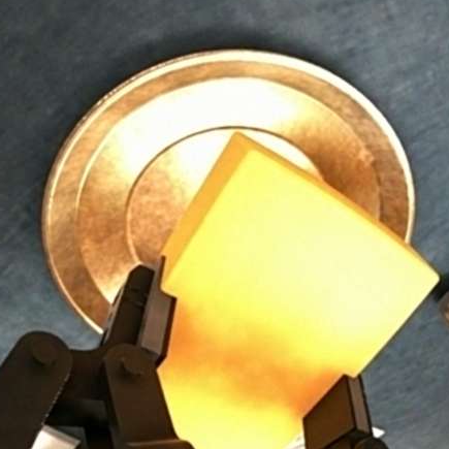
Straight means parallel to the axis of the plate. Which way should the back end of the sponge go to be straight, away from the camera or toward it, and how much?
Away from the camera, 10 degrees.
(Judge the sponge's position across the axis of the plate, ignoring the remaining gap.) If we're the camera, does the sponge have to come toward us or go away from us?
toward us
